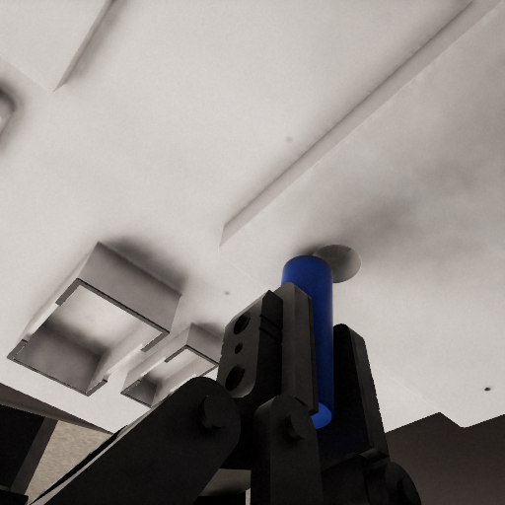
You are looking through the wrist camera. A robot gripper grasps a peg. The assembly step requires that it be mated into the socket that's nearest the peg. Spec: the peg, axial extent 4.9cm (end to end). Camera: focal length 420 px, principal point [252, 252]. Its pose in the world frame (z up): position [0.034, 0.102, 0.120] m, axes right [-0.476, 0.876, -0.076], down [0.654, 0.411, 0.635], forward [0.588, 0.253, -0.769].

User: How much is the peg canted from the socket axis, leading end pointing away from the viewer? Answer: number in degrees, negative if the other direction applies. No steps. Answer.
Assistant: -1

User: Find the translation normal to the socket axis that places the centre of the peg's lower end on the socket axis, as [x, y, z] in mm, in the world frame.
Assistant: [-4.7, 7.8, 0.0]

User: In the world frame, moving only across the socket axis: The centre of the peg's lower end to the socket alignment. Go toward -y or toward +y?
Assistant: +y

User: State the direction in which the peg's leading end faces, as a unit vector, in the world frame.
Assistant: [-0.05, 0.04, -1.00]

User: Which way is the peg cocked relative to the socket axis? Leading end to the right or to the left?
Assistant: Right

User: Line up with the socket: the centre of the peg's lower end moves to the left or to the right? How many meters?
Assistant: Right, 0.0090 m

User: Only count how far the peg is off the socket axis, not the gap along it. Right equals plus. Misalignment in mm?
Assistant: -9.0 mm

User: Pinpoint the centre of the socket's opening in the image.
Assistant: [334, 264]

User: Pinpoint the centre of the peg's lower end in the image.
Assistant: [307, 272]

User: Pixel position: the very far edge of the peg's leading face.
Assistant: [309, 290]

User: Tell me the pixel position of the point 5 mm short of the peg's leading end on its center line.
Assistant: [306, 283]

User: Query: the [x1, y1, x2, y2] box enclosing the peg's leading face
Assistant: [282, 254, 332, 290]

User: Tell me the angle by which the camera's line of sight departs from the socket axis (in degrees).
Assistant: 41°

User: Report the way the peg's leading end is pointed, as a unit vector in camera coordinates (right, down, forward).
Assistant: [0.14, -0.65, 0.75]

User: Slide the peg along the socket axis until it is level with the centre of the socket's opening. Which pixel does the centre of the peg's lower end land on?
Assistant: [307, 264]

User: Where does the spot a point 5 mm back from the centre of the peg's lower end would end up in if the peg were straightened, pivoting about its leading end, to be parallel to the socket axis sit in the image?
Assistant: [307, 283]
